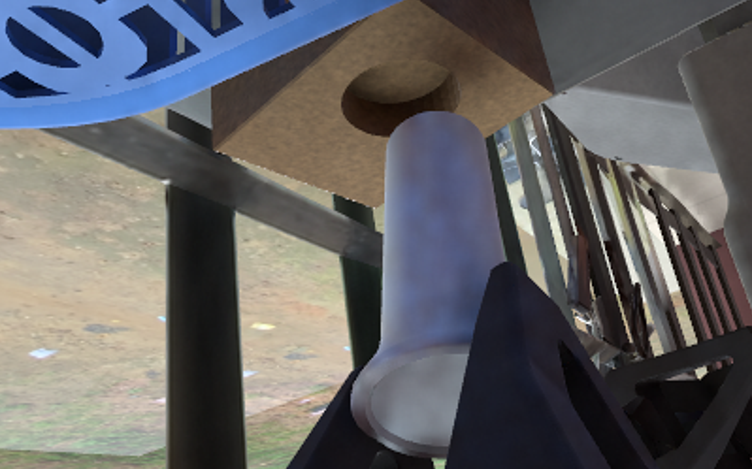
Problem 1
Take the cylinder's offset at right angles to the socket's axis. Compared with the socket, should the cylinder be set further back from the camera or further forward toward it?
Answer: Further back
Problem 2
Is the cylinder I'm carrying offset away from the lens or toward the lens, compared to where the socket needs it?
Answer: It's offset toward the lens.
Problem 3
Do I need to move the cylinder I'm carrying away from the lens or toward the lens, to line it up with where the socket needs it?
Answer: I need to move it away from the lens.
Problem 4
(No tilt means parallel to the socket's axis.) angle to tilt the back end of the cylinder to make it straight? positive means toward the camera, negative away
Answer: -21°
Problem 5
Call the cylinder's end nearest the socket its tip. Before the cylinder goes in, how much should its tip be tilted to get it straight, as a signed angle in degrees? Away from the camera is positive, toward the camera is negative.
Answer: -21°
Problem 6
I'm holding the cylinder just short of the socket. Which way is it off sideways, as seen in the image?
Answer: Right.
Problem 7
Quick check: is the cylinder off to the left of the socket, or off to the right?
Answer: It's off to the right.
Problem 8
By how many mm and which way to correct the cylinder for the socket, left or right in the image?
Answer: 5.6 mm left
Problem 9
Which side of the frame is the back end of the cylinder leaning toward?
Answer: Left
